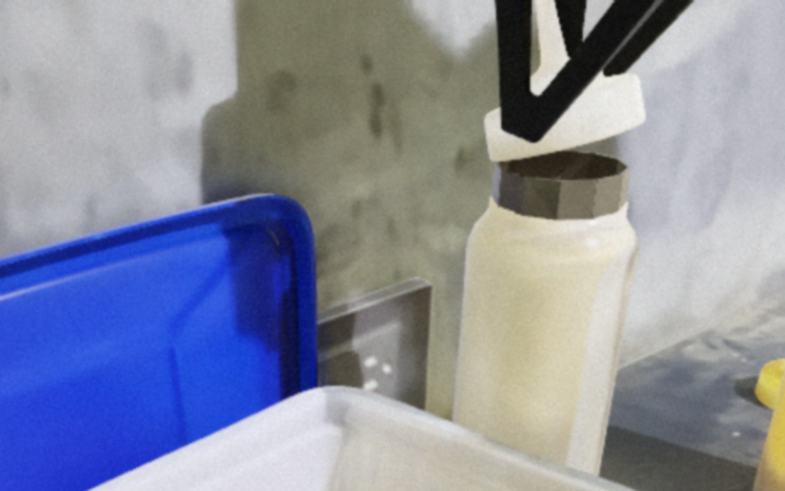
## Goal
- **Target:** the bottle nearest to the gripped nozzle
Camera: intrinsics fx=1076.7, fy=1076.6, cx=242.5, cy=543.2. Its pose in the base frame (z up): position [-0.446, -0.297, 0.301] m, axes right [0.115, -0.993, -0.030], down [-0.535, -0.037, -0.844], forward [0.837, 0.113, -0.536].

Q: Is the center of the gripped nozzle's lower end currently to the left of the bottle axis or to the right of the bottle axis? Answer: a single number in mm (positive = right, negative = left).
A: 1
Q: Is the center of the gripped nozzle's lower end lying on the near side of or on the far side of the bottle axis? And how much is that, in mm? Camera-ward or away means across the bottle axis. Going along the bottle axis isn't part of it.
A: Can't tell exactly from this view: somewhere between 9 mm to the near side and 3 mm to the far side. I'd look again from closer, or from another side.
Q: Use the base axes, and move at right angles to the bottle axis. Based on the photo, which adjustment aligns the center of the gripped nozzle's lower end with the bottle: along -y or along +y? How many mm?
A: 1 mm +y
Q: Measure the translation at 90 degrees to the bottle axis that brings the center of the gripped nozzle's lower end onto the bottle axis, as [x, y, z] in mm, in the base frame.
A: [-0.3, 0.6, 0.0]
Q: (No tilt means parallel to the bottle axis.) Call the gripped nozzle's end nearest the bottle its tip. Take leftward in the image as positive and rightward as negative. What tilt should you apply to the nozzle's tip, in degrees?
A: 16°
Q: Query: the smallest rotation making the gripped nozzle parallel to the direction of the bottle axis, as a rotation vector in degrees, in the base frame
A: [15, -9, 0]
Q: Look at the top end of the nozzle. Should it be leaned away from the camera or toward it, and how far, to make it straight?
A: Toward the camera, 6 degrees
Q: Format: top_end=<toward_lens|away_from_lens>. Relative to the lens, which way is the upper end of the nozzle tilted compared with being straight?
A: top_end=away_from_lens
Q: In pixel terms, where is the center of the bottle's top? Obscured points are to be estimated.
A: (562, 164)
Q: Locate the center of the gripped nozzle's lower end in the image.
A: (566, 141)
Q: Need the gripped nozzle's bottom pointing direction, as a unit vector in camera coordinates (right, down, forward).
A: [0.27, 0.89, 0.36]
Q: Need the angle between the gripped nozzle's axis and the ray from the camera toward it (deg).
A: 85
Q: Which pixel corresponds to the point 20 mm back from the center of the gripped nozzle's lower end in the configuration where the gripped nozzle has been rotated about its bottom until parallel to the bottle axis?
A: (573, 85)
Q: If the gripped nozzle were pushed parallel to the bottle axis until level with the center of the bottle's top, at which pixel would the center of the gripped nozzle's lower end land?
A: (563, 164)
